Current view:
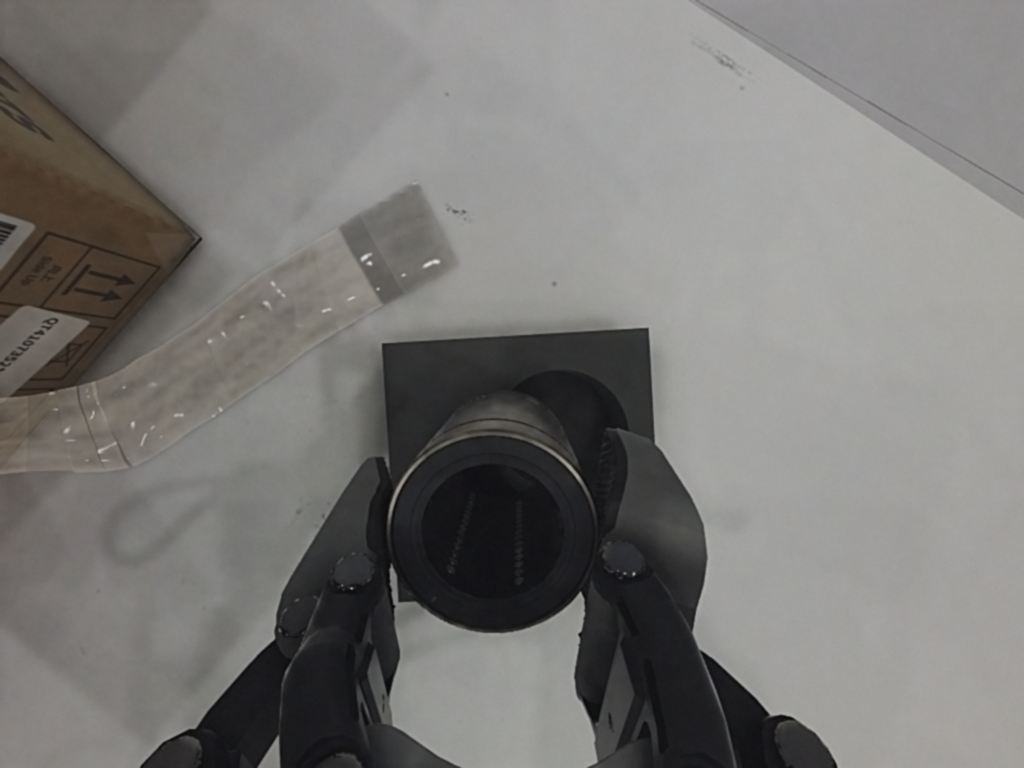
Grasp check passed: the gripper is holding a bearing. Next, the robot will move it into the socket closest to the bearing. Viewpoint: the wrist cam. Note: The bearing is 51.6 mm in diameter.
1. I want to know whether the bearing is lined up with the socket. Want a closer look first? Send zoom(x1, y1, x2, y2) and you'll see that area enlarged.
zoom(310, 330, 690, 710)
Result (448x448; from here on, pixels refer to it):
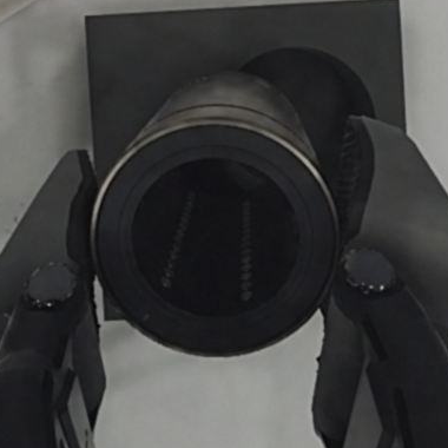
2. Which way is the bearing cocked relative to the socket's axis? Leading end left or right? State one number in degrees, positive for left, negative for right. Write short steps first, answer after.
Leading end at (228,144)
50 mm back along its center line: (220,202)
If it were straight, that would be at (224,182)
The difference has a component of 4.5 px left
At about 4.13 px/mm, that's 4.5 / 4.13 = 1.1 mm
Its rear end leans asin(1.1 / 50) = 1° that way, so its leading end points right
Answer: -1
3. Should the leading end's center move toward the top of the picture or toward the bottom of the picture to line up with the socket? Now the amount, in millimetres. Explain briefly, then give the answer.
Leading end at (228,144), socket at (295,127)
Gap along the axis ≈ 3.5 mm
Pushed straight in, it lands at (228,142)
Its miss has a component of 15.5 px toward the bottom of the picture
Scale that way ≈ 2.83 px/mm
Offset = 15.5 / 2.83 = 5.5 mm
Answer: 5.5 mm up
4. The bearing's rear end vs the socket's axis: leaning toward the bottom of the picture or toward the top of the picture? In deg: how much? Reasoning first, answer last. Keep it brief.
Leading end at (228,144)
50 mm back along its center line: (220,202)
If it were straight, that would be at (224,182)
The difference has a component of 20.5 px toward the bottom of the picture
At about 4.11 px/mm, that's 20.5 / 4.11 = 5.0 mm
Its rear end leans asin(5.0 / 50) = 6° that way, so its leading end points toward the top of the picture
Answer: 6° down
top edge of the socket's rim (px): (295,46)
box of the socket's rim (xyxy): [214, 46, 376, 207]
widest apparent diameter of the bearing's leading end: 150 px
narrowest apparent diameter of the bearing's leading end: 145 px
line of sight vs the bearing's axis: 16°
